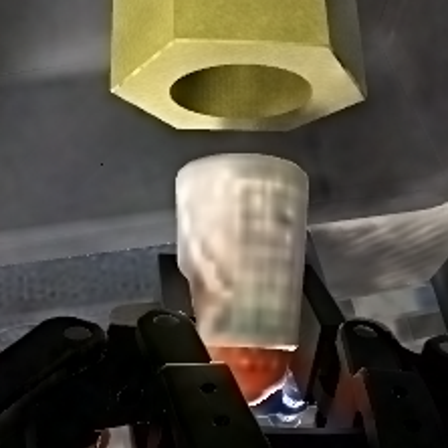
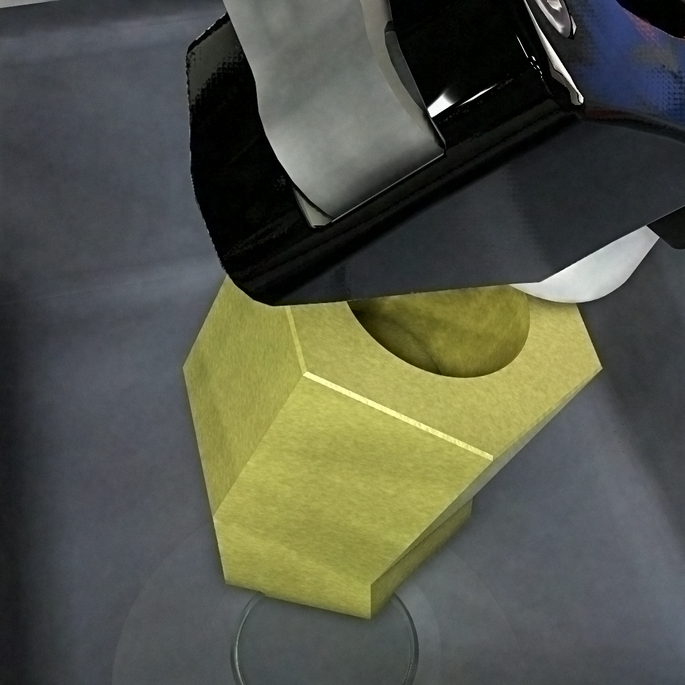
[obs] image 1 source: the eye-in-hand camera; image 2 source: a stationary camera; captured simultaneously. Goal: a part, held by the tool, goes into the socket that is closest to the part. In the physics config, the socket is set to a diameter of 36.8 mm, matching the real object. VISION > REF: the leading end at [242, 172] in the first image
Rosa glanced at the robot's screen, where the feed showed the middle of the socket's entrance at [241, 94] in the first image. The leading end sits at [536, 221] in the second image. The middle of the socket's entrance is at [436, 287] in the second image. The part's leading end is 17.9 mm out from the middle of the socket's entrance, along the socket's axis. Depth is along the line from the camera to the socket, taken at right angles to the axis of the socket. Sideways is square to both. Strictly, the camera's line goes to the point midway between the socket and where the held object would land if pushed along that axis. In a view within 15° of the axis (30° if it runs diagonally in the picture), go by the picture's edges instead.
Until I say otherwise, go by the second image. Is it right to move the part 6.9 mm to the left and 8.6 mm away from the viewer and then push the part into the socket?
Not yet. That move goes the wrong way. Tilt the part's rear end 3 degrees away from the viewer, pivoting on its leading end. Move the part 6.9 mm to the left and 8.6 mm toward the viewer. Then slide it straight in.
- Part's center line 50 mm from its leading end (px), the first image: [236, 364]
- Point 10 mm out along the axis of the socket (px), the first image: [242, 130]
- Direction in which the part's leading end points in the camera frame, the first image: [0.07, -0.98, 0.17]
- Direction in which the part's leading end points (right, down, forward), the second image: [-0.31, 0.52, 0.79]
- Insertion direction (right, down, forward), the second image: [-0.36, 0.54, 0.76]
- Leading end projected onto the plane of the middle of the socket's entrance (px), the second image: [487, 283]
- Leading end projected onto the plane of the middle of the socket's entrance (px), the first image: [241, 109]
